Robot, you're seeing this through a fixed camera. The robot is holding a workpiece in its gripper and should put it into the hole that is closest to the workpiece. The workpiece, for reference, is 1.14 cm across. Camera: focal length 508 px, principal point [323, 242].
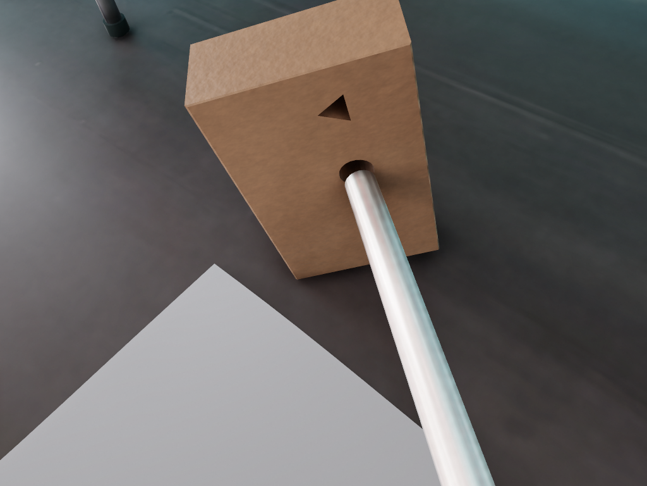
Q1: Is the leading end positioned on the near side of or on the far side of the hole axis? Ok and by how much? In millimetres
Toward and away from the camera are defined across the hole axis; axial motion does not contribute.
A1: far side, 4.1 mm

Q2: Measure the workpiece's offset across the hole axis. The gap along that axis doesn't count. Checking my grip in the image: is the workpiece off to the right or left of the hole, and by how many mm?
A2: Right, 0.6 mm

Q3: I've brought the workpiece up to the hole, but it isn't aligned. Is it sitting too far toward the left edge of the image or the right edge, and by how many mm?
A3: The right edge, 0.6 mm

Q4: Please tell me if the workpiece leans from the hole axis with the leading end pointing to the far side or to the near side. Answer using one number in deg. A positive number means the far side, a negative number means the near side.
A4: 7

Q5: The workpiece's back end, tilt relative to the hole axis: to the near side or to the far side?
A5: near side
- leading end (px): [360, 182]
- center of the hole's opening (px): [356, 172]
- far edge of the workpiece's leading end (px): [362, 193]
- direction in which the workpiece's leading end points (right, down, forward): [-0.18, -0.73, 0.66]
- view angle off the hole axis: 49 degrees
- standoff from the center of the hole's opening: 1.4 mm
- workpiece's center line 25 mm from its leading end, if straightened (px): [369, 239]
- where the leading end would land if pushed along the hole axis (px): [359, 179]
